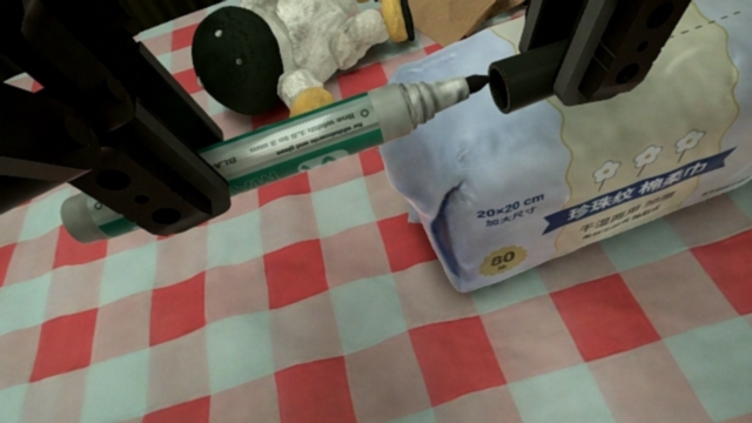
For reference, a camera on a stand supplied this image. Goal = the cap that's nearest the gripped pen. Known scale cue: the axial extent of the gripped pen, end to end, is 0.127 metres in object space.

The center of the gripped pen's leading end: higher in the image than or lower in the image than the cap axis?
higher
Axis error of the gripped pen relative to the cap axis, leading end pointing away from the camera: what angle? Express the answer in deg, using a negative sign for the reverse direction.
0
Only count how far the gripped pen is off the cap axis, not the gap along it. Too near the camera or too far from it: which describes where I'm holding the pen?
Too near the camera.
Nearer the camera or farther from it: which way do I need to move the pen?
Farther from it.
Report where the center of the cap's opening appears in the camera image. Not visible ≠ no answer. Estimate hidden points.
(498, 89)
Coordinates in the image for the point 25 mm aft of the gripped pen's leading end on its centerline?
(408, 106)
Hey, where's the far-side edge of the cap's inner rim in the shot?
(491, 91)
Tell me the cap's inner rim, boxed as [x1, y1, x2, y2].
[489, 68, 507, 108]
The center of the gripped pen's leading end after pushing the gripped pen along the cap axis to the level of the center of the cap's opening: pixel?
(502, 73)
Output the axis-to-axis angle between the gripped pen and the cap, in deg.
1
